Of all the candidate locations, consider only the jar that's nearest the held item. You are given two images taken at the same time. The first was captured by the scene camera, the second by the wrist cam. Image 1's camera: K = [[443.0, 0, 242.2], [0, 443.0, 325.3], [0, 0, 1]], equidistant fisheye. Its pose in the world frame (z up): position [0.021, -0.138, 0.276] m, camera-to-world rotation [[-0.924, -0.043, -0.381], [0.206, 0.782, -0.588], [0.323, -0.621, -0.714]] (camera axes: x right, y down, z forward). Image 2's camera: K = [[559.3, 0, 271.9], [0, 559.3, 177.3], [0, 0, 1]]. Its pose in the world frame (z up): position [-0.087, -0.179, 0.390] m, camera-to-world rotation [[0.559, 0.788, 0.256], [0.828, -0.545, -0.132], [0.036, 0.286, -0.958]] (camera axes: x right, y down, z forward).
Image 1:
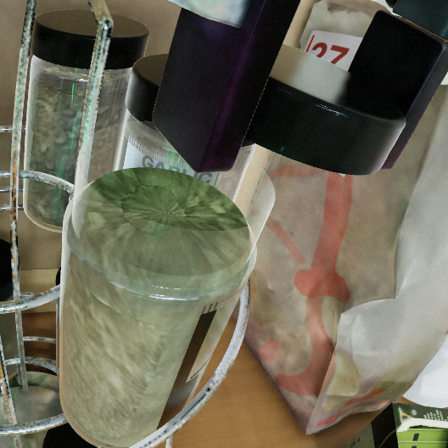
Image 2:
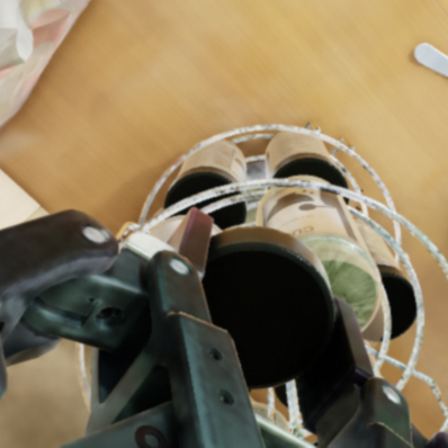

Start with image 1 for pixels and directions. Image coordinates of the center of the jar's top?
(166, 213)
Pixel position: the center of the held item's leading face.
(290, 119)
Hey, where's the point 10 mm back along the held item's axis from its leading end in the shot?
(308, 80)
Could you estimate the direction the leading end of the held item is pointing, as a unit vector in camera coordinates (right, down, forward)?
[-0.33, 0.63, 0.70]
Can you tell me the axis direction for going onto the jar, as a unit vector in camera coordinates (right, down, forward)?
[-0.32, 0.62, 0.71]
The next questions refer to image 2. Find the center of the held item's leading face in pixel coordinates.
(253, 298)
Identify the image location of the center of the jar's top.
(321, 298)
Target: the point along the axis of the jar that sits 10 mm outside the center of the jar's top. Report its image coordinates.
(325, 314)
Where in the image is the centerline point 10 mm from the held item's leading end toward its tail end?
(252, 316)
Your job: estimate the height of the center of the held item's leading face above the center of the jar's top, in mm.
22 mm
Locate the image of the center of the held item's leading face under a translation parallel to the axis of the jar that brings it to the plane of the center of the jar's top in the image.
(252, 264)
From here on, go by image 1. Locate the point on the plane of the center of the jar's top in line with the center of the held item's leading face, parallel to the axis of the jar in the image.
(256, 196)
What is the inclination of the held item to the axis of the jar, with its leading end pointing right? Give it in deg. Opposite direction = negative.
0
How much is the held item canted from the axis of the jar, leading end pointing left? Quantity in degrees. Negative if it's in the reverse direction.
0
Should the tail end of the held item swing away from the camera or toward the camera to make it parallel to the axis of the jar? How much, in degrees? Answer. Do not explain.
Toward, 1 deg
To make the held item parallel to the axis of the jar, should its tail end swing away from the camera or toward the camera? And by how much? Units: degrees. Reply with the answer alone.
Toward, 1 deg
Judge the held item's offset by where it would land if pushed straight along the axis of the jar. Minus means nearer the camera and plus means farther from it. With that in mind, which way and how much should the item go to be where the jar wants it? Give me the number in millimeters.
-19 mm
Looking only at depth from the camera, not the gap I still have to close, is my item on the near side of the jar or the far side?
It's on the far side.
